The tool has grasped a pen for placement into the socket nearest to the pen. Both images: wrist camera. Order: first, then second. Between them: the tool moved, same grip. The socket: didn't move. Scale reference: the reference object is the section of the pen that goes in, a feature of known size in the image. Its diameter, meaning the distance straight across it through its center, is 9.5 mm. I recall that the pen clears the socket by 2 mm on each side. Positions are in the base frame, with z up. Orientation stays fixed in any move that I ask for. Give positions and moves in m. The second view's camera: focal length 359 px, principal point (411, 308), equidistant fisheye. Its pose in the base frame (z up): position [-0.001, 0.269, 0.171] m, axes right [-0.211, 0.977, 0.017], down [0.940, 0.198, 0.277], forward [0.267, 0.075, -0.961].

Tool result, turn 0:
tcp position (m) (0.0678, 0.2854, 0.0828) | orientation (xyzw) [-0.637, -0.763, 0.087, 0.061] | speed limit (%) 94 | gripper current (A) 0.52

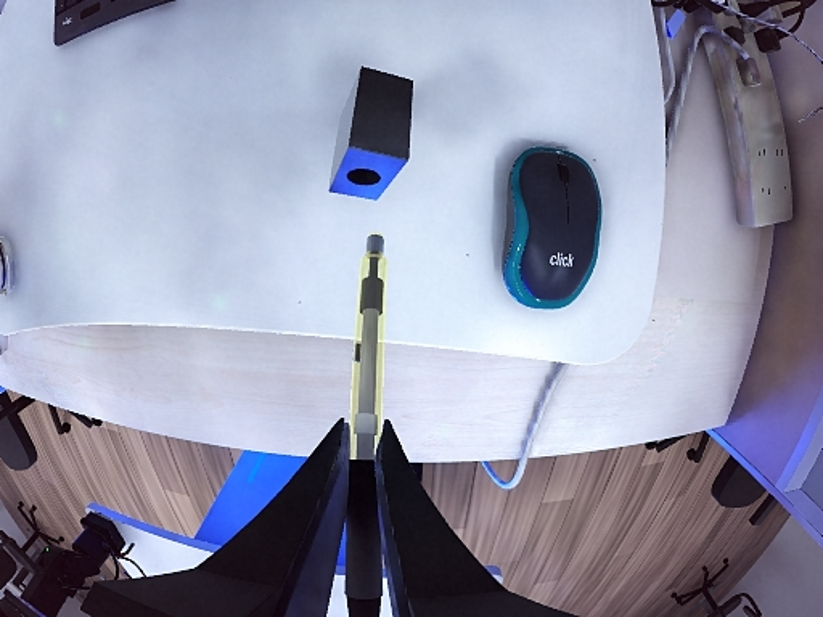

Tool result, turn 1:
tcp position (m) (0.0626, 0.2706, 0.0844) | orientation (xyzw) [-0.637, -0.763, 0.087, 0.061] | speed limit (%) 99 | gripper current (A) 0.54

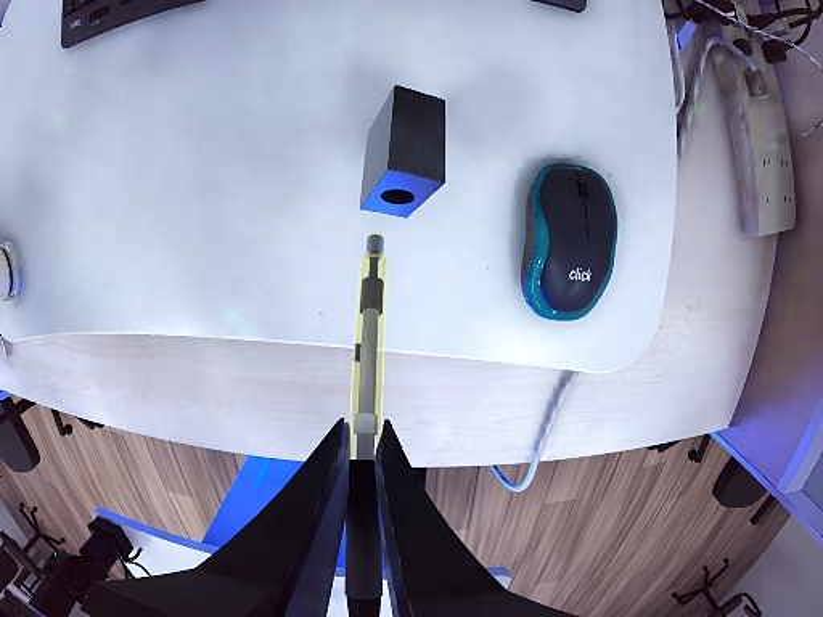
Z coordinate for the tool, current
0.0844

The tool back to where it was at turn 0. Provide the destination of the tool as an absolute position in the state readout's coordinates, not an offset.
(0.0678, 0.2854, 0.0828)

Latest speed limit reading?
99%
